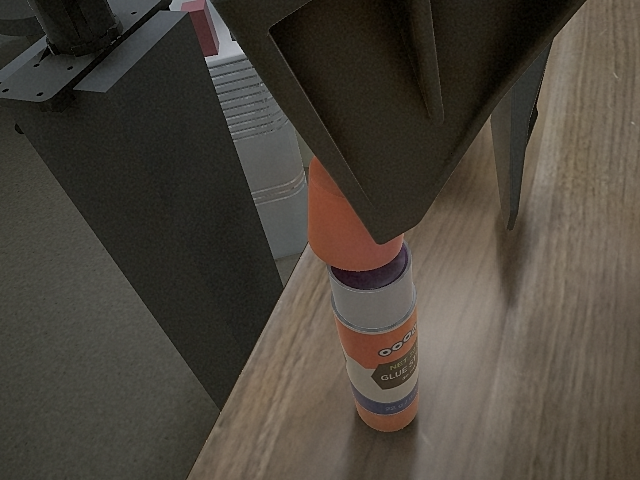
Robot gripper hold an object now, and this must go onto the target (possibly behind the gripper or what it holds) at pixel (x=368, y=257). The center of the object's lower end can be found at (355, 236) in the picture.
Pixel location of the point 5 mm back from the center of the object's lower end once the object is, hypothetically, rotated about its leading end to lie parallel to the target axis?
(353, 224)
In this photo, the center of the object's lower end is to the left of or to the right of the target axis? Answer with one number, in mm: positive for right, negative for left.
-3
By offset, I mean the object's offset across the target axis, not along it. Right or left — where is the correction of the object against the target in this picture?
Right
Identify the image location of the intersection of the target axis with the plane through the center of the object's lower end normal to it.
(366, 246)
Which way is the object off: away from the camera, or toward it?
away
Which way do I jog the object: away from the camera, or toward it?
toward
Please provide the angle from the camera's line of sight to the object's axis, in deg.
45.5°
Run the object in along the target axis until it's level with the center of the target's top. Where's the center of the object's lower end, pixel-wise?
(356, 247)
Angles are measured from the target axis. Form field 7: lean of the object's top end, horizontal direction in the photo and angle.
Right, 9.4°
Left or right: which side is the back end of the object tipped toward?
Right
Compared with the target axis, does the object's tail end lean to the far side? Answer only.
yes
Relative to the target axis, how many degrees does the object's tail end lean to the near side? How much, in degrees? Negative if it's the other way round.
-3.0
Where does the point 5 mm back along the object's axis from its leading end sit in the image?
(356, 223)
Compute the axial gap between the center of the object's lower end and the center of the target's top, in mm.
5 mm
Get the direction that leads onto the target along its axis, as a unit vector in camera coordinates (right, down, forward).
[0.15, 0.65, 0.74]
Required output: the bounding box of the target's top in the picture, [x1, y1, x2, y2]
[326, 225, 411, 292]
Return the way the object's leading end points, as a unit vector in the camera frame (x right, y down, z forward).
[-0.01, 0.71, 0.71]
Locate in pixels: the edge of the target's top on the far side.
(363, 226)
